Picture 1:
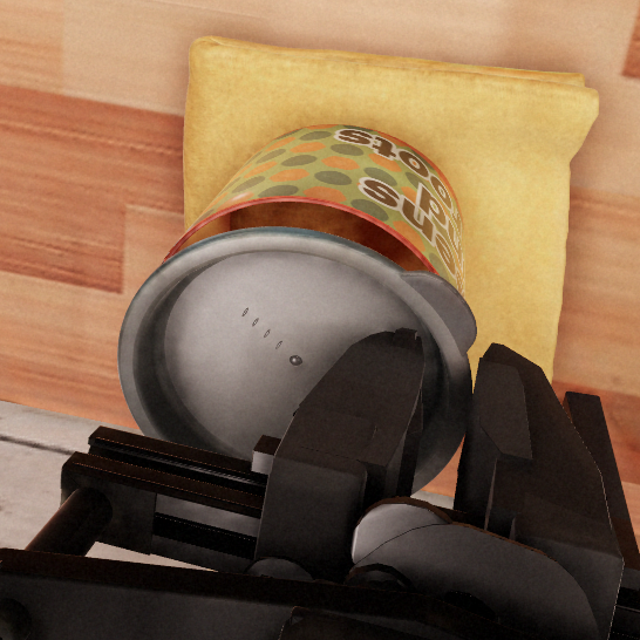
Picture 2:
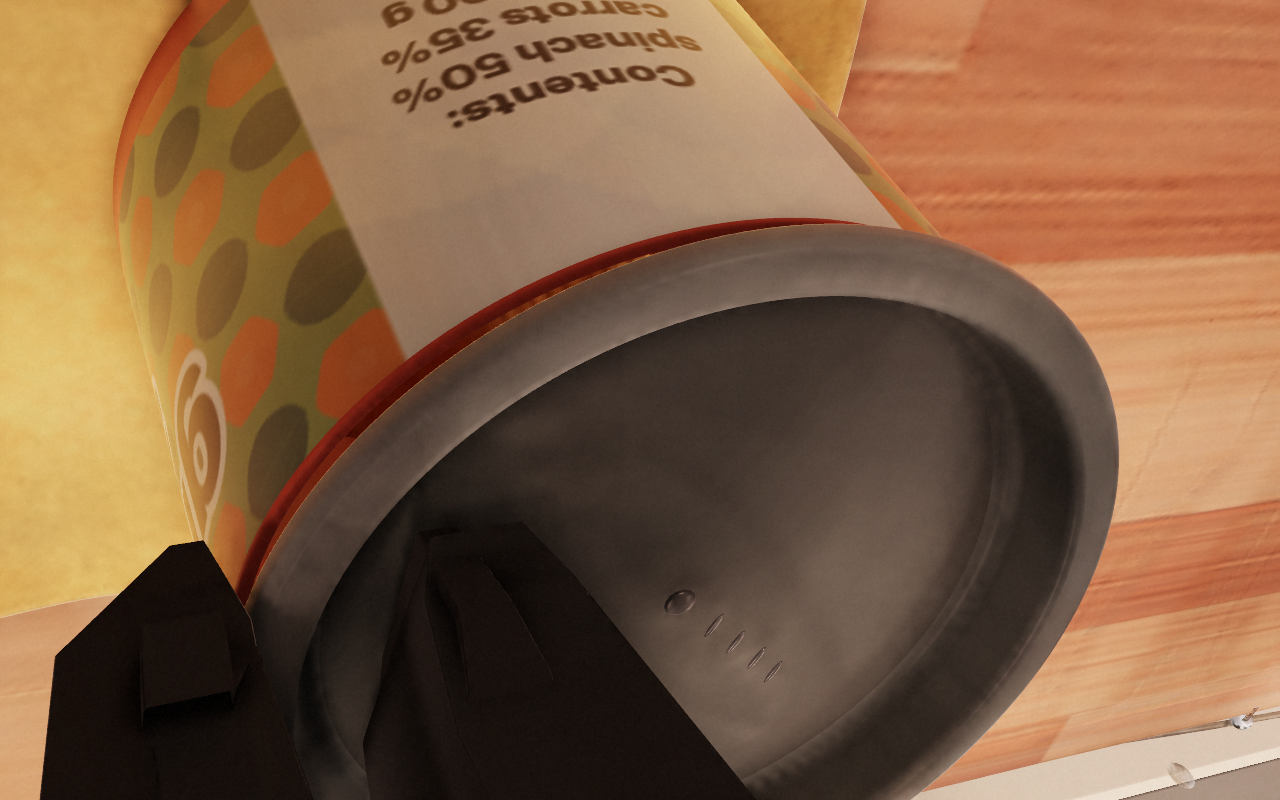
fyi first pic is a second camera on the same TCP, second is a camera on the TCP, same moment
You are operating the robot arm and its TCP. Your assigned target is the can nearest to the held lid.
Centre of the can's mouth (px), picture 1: (300, 347)
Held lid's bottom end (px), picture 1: (297, 364)
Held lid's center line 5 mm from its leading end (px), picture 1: (292, 382)
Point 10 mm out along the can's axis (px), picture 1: (289, 379)
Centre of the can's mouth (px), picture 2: (657, 569)
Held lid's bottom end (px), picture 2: (676, 586)
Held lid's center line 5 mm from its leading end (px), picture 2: (703, 633)
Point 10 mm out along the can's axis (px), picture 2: (711, 671)
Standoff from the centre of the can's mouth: 3 mm
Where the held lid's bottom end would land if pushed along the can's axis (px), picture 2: (659, 554)
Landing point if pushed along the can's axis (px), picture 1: (301, 355)

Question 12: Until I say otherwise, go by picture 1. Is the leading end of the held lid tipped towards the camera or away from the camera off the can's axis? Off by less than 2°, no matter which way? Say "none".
Towards

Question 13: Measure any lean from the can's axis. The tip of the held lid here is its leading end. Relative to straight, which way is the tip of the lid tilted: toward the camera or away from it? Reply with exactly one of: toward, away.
toward

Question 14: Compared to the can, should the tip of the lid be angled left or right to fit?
Right.

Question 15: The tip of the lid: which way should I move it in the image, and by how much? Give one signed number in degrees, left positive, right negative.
-3°

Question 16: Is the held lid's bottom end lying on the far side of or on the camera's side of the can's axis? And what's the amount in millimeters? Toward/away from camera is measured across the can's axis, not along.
Far side, 2 mm

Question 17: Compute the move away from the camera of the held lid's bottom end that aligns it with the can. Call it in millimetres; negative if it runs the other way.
-2

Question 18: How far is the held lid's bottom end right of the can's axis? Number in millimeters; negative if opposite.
1

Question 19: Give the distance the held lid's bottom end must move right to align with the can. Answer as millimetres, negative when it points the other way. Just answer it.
-1
